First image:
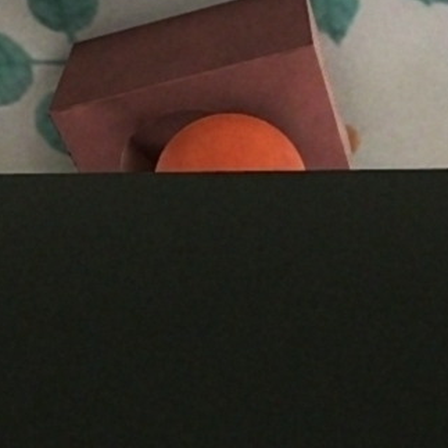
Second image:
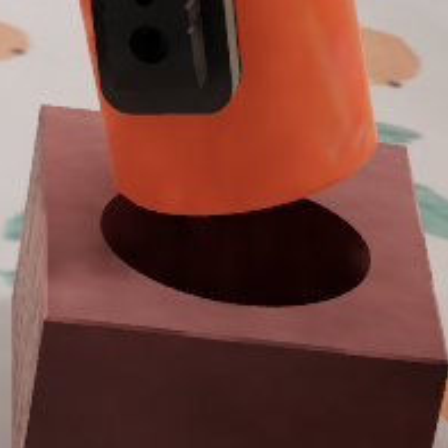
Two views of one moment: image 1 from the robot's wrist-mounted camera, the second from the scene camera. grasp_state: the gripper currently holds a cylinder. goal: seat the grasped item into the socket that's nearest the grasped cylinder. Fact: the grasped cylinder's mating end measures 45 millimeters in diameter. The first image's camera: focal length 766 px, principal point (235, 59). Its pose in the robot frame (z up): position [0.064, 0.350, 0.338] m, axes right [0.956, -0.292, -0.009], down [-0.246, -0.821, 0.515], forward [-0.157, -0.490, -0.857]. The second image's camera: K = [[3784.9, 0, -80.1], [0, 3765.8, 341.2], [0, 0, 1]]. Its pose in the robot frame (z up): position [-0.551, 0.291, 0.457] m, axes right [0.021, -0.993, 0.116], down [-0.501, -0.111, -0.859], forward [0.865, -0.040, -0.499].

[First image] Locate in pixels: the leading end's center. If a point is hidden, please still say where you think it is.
(230, 188)
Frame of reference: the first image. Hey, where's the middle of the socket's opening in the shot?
(196, 173)
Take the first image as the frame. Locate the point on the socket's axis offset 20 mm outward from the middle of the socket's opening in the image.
(192, 220)
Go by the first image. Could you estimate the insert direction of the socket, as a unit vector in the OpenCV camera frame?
[0.01, -0.51, 0.86]
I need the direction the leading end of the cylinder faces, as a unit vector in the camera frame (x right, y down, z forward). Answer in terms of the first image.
[0.00, -0.21, 0.98]
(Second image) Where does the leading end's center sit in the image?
(246, 164)
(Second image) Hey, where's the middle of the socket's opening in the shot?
(235, 239)
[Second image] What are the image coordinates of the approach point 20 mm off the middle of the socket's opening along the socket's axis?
(254, 134)
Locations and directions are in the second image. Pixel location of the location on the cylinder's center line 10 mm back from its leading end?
(236, 110)
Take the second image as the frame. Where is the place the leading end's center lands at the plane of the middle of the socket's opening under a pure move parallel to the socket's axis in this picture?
(238, 210)
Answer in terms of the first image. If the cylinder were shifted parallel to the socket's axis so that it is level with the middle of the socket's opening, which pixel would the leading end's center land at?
(231, 167)
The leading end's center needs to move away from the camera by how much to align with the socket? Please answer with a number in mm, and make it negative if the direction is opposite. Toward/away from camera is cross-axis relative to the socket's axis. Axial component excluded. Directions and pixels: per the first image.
3
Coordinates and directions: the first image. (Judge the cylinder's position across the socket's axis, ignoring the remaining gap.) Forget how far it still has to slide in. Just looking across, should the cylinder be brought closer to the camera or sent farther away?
farther away
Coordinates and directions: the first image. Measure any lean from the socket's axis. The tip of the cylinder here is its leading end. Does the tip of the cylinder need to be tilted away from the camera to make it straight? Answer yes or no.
no
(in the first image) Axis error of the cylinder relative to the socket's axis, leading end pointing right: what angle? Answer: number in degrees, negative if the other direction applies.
1
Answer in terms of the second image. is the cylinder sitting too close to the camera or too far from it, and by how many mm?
too far from the camera, 11 mm
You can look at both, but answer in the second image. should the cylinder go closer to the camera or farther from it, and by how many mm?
closer to the camera, 11 mm
